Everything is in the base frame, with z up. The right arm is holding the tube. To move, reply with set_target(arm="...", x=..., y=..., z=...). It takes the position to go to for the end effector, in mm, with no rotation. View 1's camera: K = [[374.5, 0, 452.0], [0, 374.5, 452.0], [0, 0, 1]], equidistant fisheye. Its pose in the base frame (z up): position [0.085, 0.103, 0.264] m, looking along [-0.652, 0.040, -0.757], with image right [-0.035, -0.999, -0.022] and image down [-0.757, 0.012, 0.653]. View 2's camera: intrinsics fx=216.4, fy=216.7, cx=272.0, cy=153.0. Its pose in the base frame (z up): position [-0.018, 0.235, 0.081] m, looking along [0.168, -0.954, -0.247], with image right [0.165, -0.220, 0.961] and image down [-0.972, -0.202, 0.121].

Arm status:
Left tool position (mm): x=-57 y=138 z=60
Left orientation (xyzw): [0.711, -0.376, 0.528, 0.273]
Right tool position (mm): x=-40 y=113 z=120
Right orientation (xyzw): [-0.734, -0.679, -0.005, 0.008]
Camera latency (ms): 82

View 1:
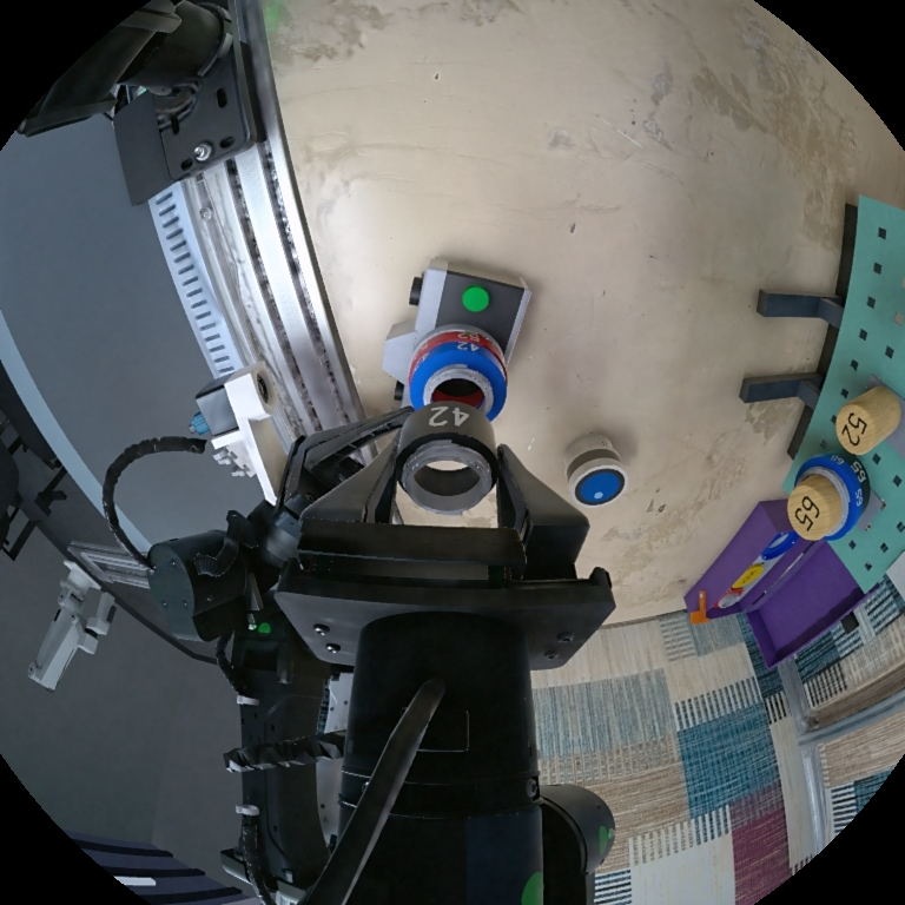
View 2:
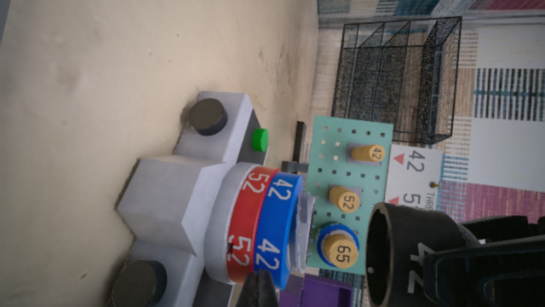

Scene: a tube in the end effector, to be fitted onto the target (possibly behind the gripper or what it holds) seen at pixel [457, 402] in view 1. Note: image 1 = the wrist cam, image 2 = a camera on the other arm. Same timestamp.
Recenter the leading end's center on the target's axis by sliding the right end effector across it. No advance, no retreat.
set_target(arm="right", x=-37, y=108, z=120)
